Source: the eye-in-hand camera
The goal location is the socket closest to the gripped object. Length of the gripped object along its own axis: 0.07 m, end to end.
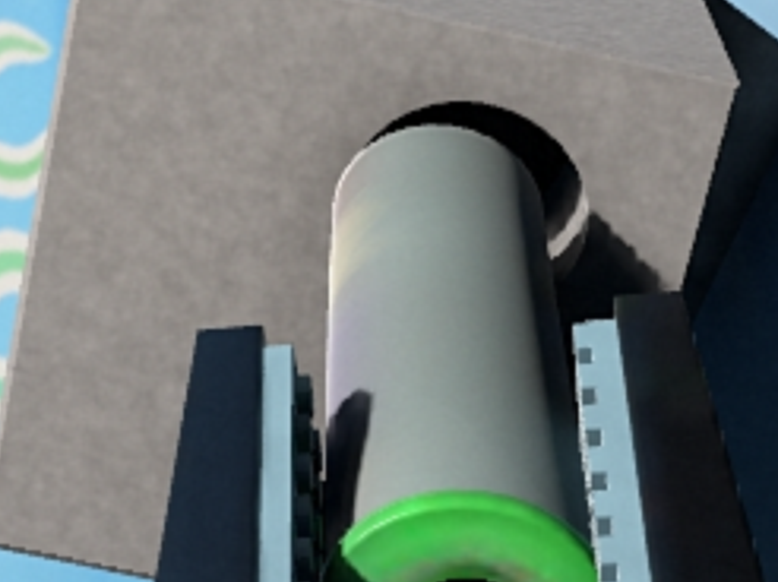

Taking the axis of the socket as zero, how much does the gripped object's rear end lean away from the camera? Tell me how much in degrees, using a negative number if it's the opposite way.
8.4

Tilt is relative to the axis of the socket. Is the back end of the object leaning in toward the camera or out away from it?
away

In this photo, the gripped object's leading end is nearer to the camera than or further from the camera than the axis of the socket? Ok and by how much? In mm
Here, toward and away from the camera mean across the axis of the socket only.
nearer, 1.6 mm

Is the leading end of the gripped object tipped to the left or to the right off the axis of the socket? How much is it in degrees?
left, 1.0 deg

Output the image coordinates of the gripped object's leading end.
[437, 208]

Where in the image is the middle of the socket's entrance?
[466, 213]

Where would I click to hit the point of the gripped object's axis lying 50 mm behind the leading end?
[449, 488]

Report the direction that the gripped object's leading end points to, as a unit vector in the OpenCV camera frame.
[-0.02, -0.51, 0.86]

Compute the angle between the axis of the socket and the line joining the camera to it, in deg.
16.4 deg

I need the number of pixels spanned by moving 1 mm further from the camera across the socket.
10.4

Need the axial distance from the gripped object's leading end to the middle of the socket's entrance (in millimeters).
3.7 mm

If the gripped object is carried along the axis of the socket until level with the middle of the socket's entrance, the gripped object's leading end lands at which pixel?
[438, 196]

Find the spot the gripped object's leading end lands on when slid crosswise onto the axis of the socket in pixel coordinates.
[466, 224]

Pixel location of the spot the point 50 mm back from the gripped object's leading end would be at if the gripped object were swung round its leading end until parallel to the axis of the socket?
[436, 399]
